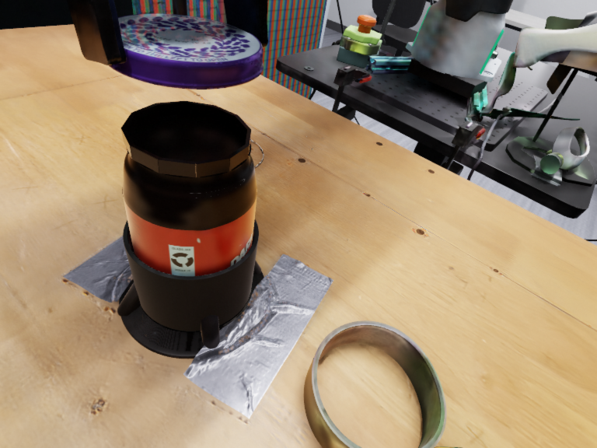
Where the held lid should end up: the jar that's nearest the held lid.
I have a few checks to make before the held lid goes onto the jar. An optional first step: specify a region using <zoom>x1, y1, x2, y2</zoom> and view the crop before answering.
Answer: <zoom>40, 0, 270, 230</zoom>
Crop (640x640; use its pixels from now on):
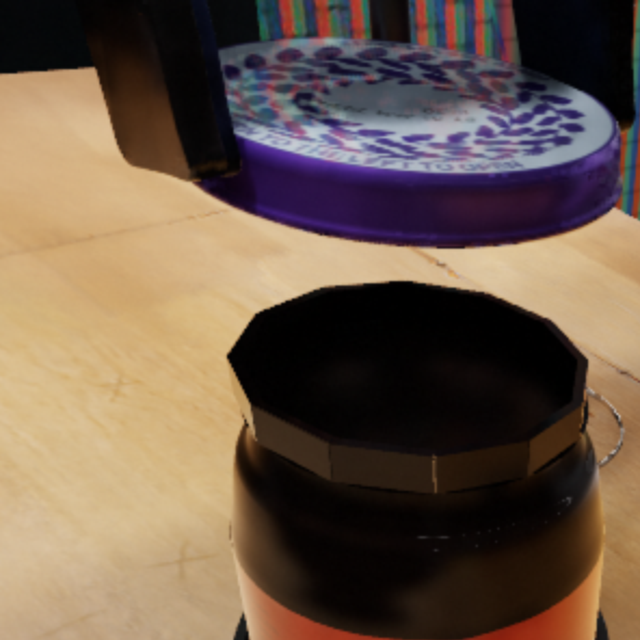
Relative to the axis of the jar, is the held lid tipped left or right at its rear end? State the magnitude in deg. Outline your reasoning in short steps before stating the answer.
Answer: Lower end at [410, 162]
10 mm back along its center line: [406, 92]
If it were straight, that would be at [407, 93]
The difference has a component of 1.2 px left
At about 7.0 px/mm, that's 1.2 / 7.0 = 0.2 mm
Its rear end leans asin(0.2 / 10) = 1° that way, so its lower end points right
Answer: left, 1°
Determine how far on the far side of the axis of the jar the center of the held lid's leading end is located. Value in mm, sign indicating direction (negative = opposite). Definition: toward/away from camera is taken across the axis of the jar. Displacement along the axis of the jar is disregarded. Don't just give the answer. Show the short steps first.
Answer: Lower end at [410, 162], jar at [418, 357]
Gap along the axis ≈ 31.2 mm
Pushed straight on, it lands at [416, 343]
Its miss has a component of 14.5 px farther from the camera
Scale that way ≈ 2.8 px/mm
Offset = 14.5 / 2.8 = 5.2 mm
Answer: 5.2
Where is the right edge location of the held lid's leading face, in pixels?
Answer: [619, 179]
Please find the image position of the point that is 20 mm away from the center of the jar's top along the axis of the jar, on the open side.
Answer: [414, 245]
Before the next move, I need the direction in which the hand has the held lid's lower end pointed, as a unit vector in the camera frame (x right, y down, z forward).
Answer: [-0.16, 0.73, 0.66]
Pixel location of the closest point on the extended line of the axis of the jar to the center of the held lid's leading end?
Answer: [412, 174]
